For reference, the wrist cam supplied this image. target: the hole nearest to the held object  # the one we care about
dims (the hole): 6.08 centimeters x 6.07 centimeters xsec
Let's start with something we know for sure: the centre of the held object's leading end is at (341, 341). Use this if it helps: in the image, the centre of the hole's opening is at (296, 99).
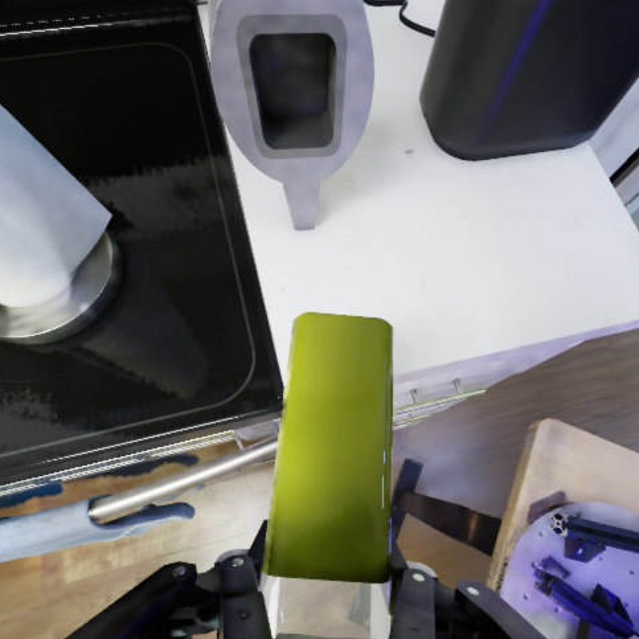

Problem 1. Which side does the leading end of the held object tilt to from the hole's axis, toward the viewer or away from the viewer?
Away

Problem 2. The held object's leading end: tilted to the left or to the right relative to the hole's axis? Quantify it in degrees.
Right, 11°

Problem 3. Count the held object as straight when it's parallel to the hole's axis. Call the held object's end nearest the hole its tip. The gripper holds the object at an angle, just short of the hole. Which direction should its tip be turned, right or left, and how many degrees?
Left, 11 degrees

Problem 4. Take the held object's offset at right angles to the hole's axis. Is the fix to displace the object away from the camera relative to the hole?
No

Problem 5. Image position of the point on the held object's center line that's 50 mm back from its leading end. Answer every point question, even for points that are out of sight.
(335, 416)

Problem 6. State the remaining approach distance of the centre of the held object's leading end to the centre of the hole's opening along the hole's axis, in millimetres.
204.0 mm

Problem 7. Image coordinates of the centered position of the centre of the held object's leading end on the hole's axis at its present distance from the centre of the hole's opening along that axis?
(327, 339)

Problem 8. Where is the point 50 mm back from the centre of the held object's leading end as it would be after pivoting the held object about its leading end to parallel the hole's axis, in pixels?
(351, 416)

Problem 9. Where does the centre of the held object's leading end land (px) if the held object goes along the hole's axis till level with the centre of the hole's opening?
(307, 105)
